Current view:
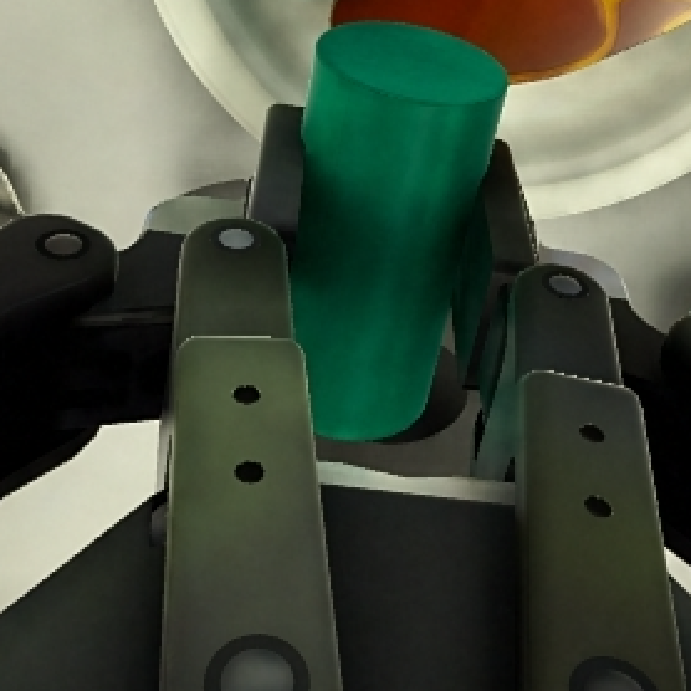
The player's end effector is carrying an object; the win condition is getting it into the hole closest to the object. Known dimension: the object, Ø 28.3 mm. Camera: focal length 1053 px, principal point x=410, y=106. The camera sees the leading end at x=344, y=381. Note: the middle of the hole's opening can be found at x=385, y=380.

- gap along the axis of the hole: 16 mm
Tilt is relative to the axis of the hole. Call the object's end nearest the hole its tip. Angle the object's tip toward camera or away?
away
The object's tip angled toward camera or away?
toward
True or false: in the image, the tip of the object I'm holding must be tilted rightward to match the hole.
True
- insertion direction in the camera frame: [-0.09, 0.88, 0.47]
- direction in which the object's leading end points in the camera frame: [-0.19, 0.89, 0.42]
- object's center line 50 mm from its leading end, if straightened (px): x=364, y=120
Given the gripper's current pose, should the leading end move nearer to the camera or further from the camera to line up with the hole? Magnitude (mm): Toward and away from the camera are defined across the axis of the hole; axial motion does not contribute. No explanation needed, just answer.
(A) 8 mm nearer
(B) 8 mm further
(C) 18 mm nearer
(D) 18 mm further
D
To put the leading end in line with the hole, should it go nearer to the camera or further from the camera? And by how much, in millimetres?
further, 18 mm
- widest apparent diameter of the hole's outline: 167 px
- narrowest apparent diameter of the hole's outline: 117 px
